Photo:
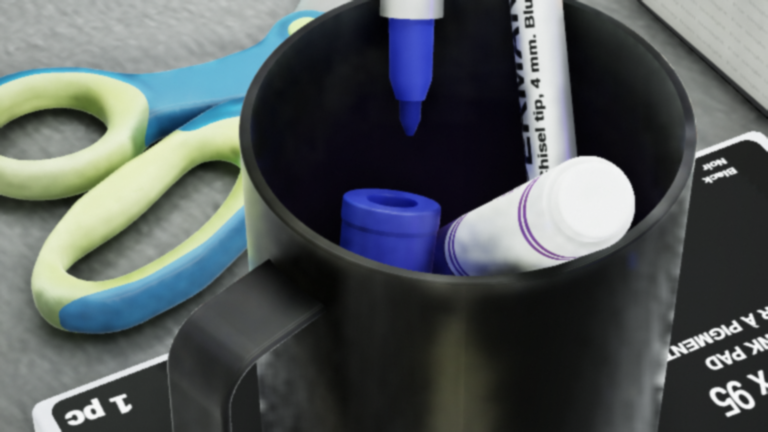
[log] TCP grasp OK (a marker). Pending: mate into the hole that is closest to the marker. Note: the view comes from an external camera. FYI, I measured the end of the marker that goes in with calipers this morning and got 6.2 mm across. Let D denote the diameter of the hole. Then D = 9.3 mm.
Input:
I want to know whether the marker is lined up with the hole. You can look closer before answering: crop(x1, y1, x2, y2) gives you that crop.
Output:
crop(260, 0, 540, 280)
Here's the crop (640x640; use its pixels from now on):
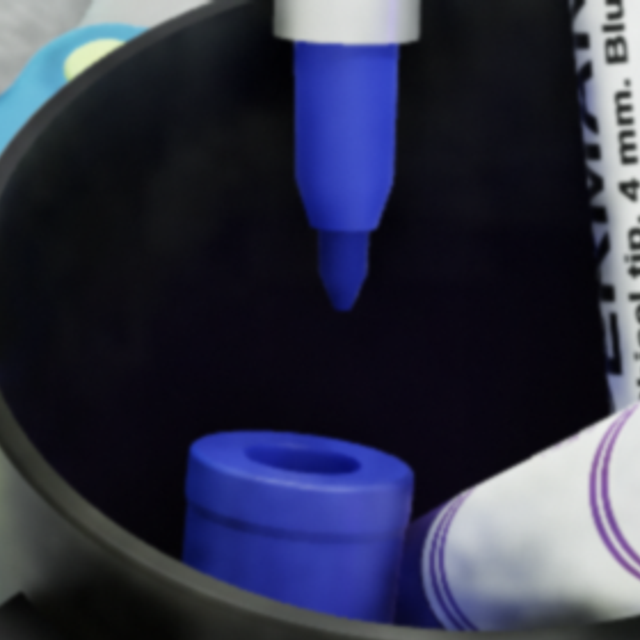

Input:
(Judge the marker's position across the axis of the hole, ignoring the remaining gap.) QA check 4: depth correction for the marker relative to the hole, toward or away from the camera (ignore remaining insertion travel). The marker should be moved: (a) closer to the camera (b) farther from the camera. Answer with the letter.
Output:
a

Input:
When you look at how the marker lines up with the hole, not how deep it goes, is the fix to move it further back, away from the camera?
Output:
No

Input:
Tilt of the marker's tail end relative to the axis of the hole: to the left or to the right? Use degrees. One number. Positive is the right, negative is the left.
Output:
-5

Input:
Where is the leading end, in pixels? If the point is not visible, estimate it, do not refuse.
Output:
(342, 309)

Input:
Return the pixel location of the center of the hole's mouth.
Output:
(302, 458)

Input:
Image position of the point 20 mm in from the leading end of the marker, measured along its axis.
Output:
(347, 72)

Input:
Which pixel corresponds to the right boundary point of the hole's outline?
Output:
(358, 465)

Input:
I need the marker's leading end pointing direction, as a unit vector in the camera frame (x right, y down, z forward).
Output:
[-0.02, 0.98, 0.19]

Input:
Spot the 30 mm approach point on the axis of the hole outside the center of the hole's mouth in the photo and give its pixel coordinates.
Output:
(342, 109)

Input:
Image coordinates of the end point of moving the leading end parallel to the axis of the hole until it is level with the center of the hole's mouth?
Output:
(324, 457)

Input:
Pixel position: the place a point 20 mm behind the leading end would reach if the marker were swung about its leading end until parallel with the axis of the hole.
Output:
(369, 75)
